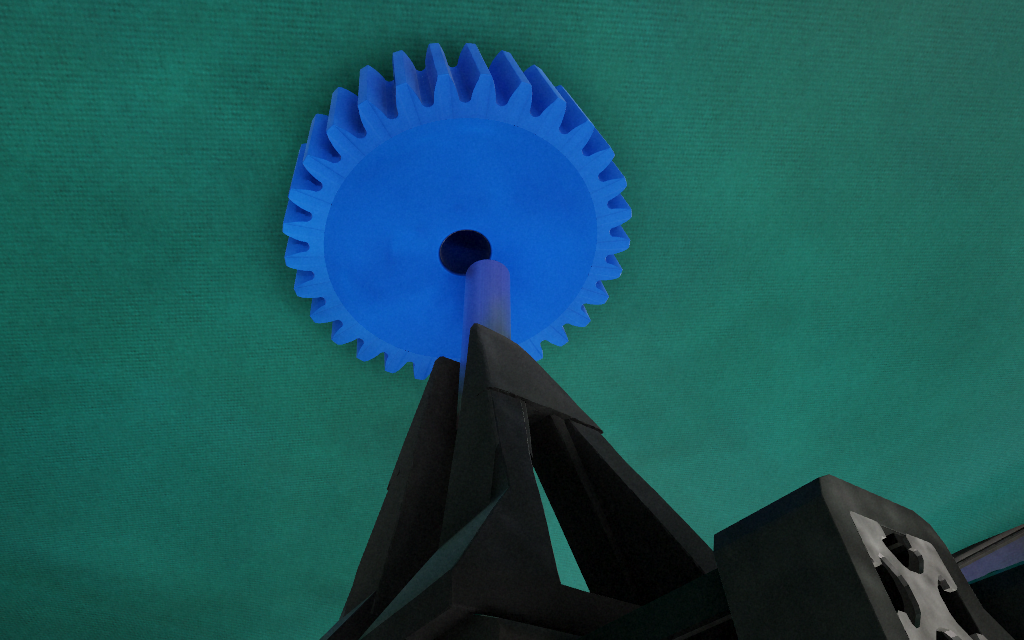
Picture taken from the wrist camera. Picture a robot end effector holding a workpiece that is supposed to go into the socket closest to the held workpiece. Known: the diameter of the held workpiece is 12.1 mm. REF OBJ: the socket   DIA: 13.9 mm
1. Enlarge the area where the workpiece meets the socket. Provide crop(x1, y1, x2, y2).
crop(420, 200, 580, 360)
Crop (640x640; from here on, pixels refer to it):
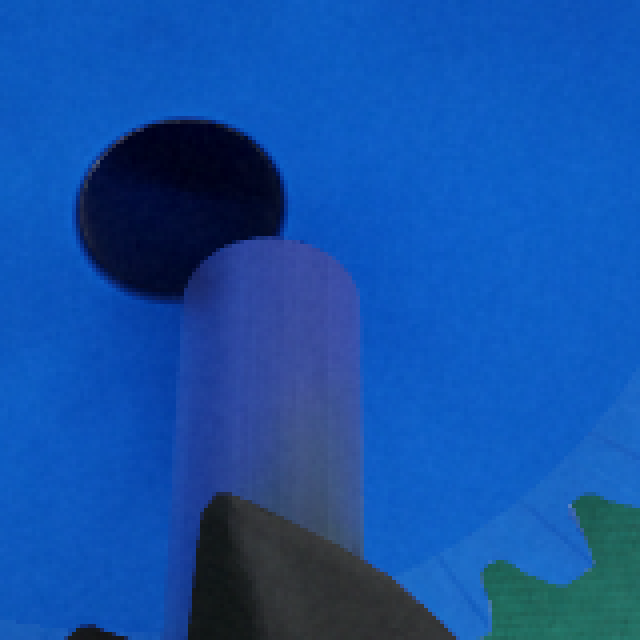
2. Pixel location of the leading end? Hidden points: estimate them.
[271, 303]
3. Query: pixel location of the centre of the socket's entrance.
[181, 213]
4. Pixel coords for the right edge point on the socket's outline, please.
[278, 189]
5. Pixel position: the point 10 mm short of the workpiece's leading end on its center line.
[269, 401]
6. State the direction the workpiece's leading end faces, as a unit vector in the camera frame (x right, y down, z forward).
[-0.01, -0.69, 0.72]
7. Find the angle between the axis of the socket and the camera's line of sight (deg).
31
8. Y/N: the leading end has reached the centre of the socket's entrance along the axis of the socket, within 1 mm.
no
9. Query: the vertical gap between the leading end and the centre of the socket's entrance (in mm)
9.3
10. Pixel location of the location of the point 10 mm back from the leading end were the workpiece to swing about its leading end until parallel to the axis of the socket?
[293, 385]
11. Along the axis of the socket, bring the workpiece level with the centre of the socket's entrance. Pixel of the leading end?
[253, 233]
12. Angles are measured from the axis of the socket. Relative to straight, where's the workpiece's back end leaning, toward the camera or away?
It's leaning away from the camera.
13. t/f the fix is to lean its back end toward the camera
true
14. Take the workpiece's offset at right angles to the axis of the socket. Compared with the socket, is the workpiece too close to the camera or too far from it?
Too far
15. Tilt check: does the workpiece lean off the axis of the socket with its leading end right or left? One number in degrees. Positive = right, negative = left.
10
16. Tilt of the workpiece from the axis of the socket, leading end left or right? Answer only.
right
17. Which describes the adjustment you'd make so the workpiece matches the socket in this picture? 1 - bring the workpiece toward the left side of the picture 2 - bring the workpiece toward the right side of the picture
1
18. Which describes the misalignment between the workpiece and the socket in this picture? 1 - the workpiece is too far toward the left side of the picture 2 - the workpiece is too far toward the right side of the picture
2
